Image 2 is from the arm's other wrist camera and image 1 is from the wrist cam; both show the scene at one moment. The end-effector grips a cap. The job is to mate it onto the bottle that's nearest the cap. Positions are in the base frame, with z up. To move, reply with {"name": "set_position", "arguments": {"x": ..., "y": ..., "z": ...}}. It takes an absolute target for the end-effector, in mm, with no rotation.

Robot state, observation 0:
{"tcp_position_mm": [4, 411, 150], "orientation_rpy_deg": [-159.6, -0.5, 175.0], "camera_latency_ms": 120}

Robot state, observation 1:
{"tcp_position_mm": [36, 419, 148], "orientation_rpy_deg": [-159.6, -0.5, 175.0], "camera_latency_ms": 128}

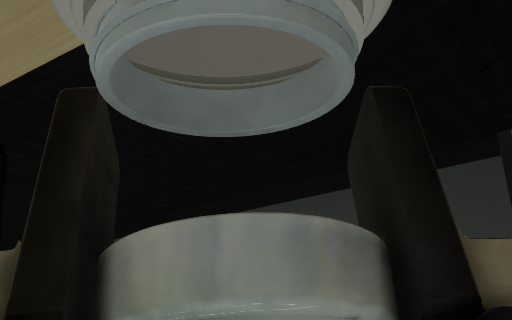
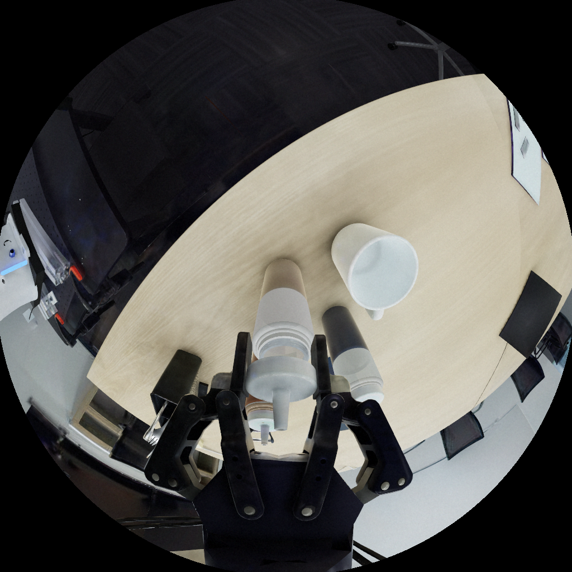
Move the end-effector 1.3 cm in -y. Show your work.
Now at [36, 419, 148]
Move by [0, -13, 0]
x: 36 + 0 = 36
y: 419 - 13 = 406
z: 148 + 0 = 148
So: {"name": "set_position", "arguments": {"x": 36, "y": 406, "z": 148}}
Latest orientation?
[-159.6, -0.5, 175.0]
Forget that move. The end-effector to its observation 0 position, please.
{"name": "set_position", "arguments": {"x": 4, "y": 411, "z": 150}}
